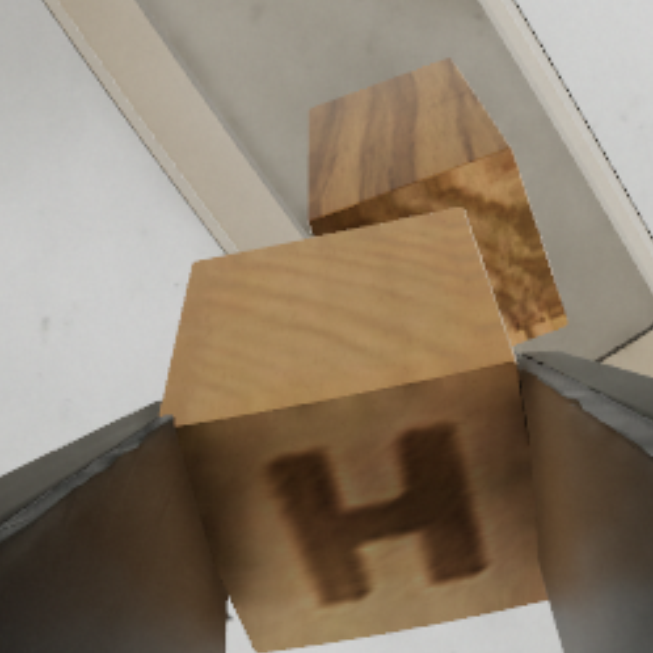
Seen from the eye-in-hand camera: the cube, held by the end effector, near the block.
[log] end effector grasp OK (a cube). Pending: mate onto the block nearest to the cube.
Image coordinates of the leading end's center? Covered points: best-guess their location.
x=355, y=347
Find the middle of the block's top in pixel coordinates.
x=443, y=277
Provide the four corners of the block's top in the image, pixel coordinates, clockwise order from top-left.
x=305, y=221, x=512, y=145, x=571, y=326, x=380, y=395
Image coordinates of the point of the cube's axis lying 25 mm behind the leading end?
x=368, y=495
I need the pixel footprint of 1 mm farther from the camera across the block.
6.5
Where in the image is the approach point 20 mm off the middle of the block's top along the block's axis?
x=465, y=346
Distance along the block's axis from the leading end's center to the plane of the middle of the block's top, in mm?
26 mm
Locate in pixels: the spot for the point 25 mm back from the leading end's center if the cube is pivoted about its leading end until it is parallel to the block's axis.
x=369, y=481
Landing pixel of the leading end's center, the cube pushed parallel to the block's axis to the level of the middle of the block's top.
x=346, y=256
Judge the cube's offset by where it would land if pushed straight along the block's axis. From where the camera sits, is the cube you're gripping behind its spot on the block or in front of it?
In front
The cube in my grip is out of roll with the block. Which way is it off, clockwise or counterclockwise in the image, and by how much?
Clockwise, by 8.3°.
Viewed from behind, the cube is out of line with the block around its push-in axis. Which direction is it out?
Clockwise
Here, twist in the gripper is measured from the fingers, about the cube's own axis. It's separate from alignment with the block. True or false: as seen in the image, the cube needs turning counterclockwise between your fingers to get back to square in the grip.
False
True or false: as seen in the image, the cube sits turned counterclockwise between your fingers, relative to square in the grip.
True
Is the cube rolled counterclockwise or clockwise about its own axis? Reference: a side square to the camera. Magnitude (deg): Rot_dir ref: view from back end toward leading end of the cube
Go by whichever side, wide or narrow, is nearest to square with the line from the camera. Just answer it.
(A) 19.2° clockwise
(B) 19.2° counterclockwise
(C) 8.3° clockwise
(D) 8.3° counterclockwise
D
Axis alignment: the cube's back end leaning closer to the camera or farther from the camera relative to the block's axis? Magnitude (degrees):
farther, 3.8°
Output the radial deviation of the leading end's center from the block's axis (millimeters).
14 mm
